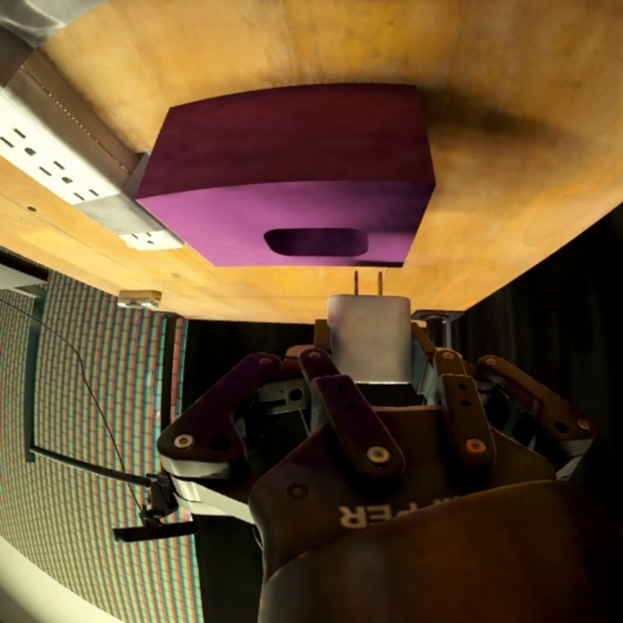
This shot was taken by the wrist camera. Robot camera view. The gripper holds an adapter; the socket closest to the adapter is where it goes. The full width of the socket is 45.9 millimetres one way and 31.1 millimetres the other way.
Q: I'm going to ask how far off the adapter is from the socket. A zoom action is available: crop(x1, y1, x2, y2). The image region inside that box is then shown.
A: crop(210, 180, 530, 500)
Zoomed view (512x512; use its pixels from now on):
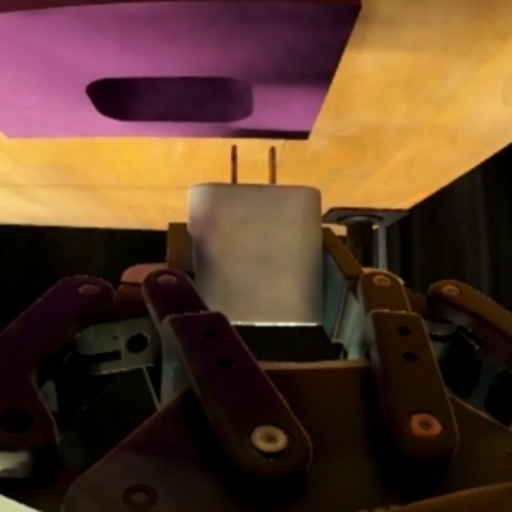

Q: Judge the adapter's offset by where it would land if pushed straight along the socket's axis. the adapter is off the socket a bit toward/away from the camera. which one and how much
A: away, 29.8 mm

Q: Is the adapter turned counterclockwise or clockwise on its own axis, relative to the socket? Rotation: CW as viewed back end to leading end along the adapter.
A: Clockwise

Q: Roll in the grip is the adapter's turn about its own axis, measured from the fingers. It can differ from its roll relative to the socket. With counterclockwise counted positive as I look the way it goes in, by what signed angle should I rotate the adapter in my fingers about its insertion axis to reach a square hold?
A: -3°

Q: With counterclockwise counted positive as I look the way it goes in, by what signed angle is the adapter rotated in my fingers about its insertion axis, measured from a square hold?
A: 3°

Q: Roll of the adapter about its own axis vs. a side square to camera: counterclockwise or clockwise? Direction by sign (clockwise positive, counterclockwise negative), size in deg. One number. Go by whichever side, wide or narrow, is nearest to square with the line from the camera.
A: 7

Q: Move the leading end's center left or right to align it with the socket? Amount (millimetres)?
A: 24.9 mm left

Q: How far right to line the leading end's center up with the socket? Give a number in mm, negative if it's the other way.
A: -24.9

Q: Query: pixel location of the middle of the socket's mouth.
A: x=171, y=101

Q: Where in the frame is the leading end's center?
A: x=252, y=146

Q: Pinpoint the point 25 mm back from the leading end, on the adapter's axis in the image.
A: x=253, y=221

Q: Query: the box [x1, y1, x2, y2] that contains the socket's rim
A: [85, 76, 254, 122]

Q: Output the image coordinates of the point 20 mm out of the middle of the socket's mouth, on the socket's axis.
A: x=167, y=170

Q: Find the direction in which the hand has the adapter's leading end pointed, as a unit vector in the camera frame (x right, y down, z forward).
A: [0.04, -0.98, 0.20]

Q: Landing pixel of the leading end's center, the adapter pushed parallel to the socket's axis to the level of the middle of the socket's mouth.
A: x=252, y=140

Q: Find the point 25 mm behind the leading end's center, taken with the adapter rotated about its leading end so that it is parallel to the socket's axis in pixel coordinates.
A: x=252, y=221

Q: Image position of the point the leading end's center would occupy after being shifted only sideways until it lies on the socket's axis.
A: x=171, y=109
